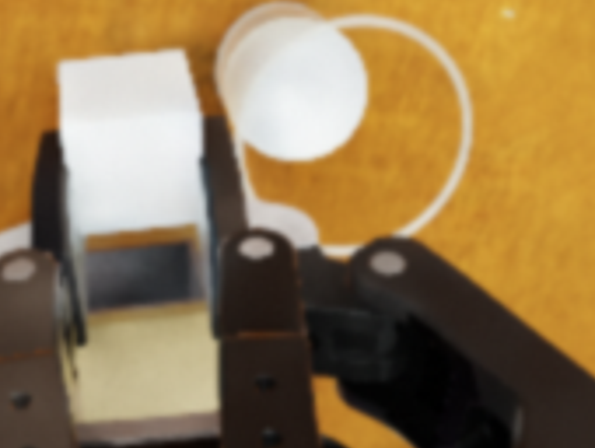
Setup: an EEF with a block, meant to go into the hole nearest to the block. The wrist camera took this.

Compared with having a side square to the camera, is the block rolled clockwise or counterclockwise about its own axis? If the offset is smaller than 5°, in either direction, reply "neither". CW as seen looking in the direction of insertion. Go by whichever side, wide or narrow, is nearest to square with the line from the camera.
neither
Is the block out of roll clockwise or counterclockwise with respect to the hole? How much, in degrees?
1.2° clockwise
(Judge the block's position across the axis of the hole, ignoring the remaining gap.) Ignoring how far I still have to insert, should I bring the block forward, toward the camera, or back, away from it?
I should bring it back.
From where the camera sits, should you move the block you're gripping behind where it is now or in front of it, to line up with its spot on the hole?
Behind
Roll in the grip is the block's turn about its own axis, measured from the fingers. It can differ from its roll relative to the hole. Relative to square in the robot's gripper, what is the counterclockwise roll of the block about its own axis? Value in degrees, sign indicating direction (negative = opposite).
2.3
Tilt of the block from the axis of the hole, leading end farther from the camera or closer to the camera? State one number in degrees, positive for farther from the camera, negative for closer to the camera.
13.7
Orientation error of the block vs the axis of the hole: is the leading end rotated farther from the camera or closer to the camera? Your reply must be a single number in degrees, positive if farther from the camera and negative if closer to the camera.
13.7
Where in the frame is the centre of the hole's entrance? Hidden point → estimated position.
(134, 275)
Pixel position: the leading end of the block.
(134, 192)
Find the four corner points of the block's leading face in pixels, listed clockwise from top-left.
(71, 164), (188, 152), (204, 223), (75, 237)
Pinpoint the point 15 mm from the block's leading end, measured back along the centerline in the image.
(129, 128)
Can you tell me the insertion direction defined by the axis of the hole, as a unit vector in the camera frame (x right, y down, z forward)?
[0.06, 0.89, 0.44]
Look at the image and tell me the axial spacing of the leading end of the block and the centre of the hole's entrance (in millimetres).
20.2
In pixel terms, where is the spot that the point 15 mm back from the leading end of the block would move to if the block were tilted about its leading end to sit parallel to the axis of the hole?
(128, 120)
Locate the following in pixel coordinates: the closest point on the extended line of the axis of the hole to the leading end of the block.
(126, 186)
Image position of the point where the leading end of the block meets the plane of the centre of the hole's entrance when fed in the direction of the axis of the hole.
(142, 282)
